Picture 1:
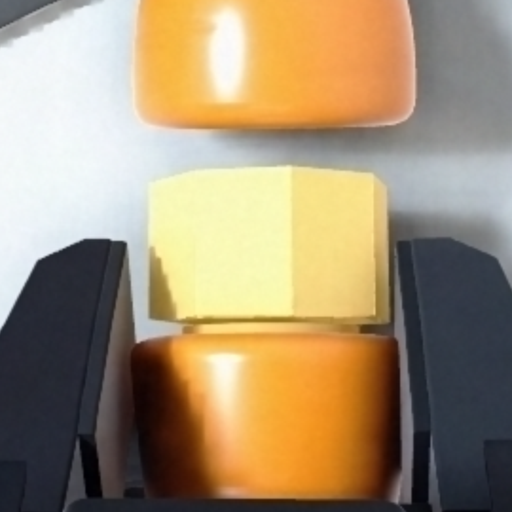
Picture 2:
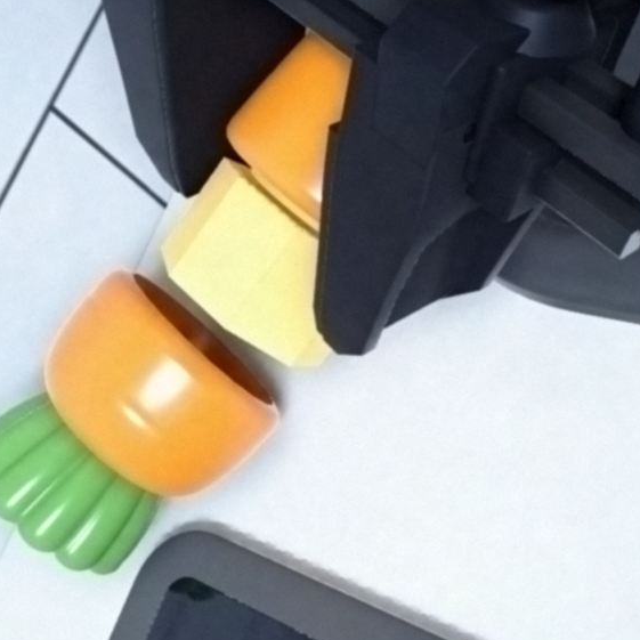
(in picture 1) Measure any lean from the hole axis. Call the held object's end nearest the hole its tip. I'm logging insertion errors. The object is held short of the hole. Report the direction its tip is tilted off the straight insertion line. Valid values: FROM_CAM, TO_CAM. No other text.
FROM_CAM

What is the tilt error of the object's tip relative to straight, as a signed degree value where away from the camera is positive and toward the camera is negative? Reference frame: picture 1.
+12°

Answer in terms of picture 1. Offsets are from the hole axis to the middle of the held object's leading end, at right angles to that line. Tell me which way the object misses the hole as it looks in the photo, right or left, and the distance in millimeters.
Left, 0.7 millimeters
